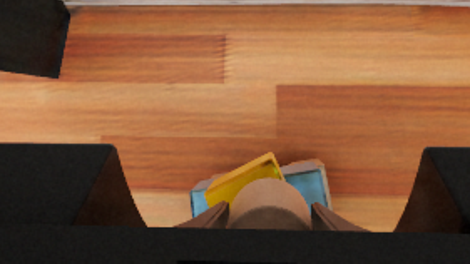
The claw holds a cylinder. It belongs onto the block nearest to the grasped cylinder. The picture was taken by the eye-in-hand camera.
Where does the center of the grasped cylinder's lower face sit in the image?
(269, 221)
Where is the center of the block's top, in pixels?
(253, 214)
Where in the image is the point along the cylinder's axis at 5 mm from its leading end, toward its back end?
(269, 226)
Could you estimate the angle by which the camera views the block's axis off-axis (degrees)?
12°
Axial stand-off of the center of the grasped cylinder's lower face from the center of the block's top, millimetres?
Can't tell exactly from nearly end-on: roughly 0 to 15 mm. A look from the side would settle it.
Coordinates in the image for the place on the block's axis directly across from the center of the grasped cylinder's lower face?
(253, 220)
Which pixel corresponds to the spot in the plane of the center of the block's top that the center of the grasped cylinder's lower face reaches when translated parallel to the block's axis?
(269, 214)
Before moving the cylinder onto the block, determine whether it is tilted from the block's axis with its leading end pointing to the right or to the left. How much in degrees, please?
0°
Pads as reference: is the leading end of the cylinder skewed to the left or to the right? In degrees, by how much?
0°
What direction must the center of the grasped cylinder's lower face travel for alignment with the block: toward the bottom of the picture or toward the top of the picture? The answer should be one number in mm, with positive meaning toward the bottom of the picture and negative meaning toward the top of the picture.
0
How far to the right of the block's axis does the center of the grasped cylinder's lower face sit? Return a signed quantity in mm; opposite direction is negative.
6
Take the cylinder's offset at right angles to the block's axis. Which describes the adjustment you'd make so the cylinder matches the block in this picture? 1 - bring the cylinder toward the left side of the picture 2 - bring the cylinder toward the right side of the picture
1
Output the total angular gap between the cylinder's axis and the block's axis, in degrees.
7°
